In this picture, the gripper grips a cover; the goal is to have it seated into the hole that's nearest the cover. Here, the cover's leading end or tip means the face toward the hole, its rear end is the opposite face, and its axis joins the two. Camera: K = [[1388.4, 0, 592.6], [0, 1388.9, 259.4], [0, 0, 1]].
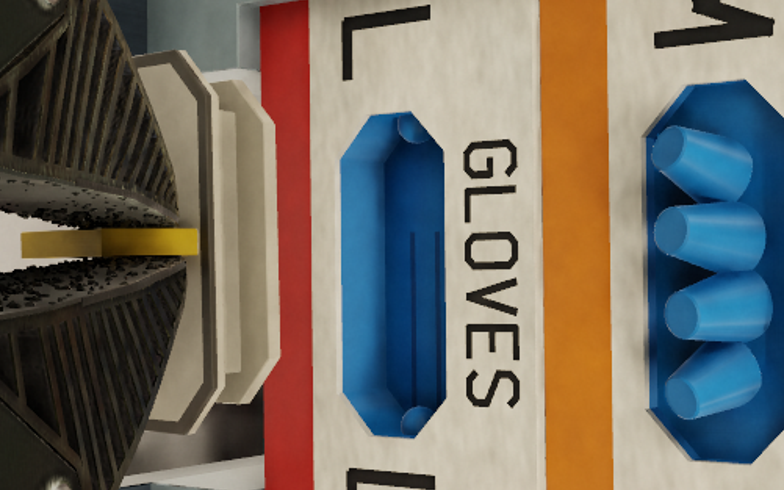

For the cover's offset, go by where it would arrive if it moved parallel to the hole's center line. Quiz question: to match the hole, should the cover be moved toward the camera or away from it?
Toward it
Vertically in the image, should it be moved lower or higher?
Lower
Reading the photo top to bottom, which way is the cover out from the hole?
Toward the top
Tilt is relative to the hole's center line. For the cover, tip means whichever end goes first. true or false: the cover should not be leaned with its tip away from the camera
false
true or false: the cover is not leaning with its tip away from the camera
true
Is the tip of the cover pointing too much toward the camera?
Yes
